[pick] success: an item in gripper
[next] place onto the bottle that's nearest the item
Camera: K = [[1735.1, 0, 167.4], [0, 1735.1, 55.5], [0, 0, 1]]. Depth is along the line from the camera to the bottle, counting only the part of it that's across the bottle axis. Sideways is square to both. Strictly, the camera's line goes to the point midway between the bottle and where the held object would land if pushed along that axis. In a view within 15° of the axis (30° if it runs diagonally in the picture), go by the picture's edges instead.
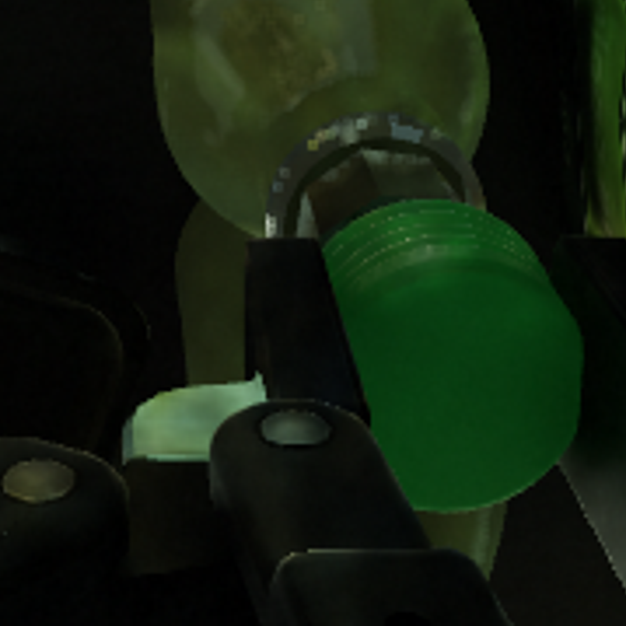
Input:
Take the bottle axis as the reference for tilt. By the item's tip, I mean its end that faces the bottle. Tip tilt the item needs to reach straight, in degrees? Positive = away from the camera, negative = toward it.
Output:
-2°
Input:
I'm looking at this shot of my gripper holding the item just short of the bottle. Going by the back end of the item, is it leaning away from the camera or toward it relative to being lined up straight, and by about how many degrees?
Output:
Toward the camera, 2°
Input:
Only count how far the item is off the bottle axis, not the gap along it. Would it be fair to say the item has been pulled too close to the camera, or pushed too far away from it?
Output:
pulled
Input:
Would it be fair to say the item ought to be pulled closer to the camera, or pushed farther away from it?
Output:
pushed
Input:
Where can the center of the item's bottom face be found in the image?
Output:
[419, 314]
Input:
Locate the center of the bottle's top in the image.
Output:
[400, 281]
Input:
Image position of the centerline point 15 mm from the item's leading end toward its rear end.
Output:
[448, 377]
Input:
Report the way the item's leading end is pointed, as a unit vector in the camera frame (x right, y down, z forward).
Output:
[-0.04, -0.24, 0.97]
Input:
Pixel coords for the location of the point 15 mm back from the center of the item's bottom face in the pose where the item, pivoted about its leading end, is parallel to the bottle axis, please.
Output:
[447, 384]
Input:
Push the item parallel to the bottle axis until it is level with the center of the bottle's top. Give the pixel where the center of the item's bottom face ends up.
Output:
[399, 266]
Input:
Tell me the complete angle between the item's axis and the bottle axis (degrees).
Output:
2°
